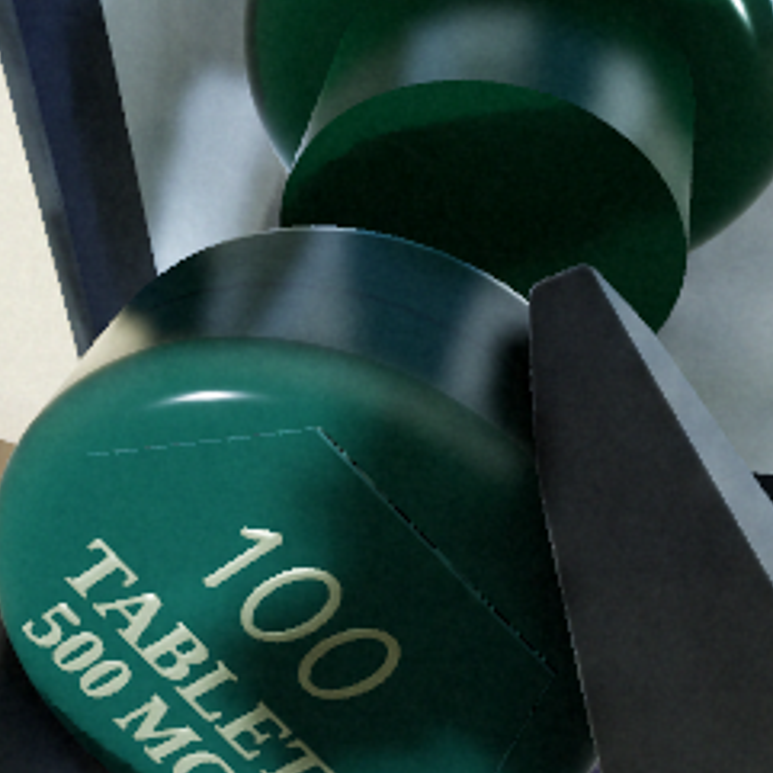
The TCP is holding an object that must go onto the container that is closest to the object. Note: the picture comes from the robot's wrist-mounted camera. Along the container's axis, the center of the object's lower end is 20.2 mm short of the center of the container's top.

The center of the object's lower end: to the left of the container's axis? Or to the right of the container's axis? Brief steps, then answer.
Leading end at [348, 477], container at [475, 250]
Gap along the axis ≈ 20.2 mm
Pushed straight on, it lands at [398, 290]
Its miss has a component of 65.8 px to the left
Scale that way ≈ 12.88 px/mm
Offset = 65.8 / 12.88 = 5.1 mm
So: Left

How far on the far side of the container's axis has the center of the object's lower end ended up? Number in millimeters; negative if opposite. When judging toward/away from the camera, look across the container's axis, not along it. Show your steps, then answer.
Leading end at [348, 477], container at [475, 250]
Gap along the axis ≈ 20.2 mm
Pushed straight on, it lands at [398, 290]
Its miss has a component of 56.9 px further from the camera
Scale that way ≈ 9.62 px/mm
Offset = 56.9 / 9.62 = 5.9 mm
So: 5.9

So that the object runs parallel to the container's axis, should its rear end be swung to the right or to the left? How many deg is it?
4 degrees right

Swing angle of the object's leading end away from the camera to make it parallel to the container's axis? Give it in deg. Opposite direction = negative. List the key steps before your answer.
Leading end at [348, 477]
10 mm back along its center line: [312, 564]
If it were straight, that would be at [317, 590]
The difference has a component of 20.3 px nearer to the camera
At about 9.35 px/mm, that's 20.3 / 9.35 = 2.2 mm
Its rear end leans asin(2.2 / 10) = 13° that way, so its leading end points further from the camera
So: -13
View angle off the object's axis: 37 degrees
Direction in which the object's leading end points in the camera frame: [0.31, -0.44, 0.84]
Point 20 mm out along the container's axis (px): [435, 437]
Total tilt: 13 degrees
